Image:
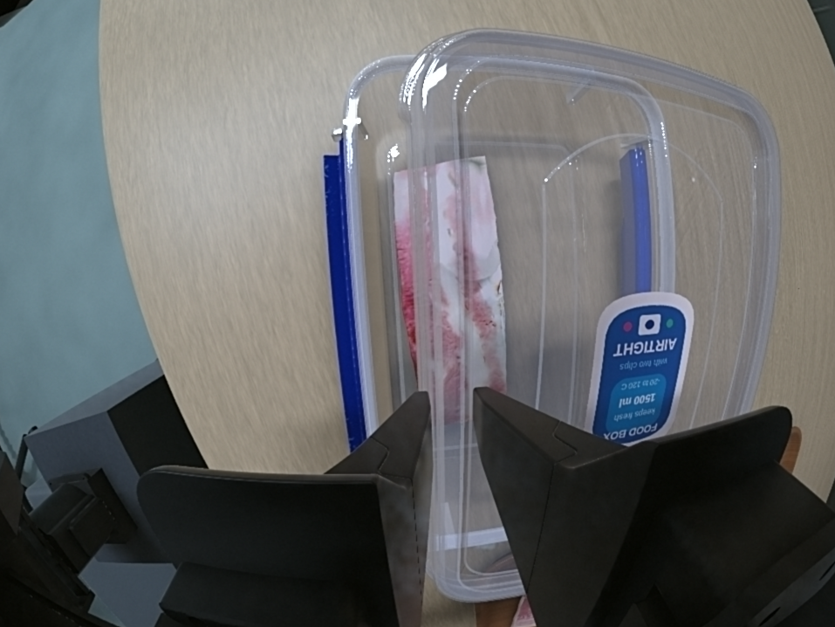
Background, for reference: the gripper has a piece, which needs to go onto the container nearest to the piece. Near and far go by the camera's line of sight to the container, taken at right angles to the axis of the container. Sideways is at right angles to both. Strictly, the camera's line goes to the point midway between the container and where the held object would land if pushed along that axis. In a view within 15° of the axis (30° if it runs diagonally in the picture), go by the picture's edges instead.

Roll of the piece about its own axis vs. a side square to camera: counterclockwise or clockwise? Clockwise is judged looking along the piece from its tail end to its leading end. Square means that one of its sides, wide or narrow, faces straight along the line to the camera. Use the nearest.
counterclockwise

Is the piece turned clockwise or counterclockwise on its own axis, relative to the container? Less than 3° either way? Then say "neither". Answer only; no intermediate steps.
neither

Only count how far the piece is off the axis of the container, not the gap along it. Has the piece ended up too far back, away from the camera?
Yes

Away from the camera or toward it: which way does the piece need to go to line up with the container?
toward

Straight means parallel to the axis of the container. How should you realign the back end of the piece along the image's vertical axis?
Tilt it up

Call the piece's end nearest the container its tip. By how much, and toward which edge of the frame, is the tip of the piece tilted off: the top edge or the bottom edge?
5.3° toward the top edge
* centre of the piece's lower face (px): [618, 365]
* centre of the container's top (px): [542, 325]
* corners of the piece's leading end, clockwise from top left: [393, 38], [750, 100], [685, 527], [422, 584]
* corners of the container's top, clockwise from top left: [344, 57], [659, 85], [641, 507], [385, 556]
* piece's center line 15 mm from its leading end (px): [641, 382]
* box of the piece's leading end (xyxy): [393, 38, 750, 584]
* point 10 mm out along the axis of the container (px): [554, 331]
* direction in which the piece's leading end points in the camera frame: [-0.03, -0.26, 0.96]
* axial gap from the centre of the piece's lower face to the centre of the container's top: 18.7 mm
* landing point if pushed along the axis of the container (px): [592, 351]
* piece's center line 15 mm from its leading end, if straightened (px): [643, 378]
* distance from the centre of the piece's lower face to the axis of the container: 25.0 mm
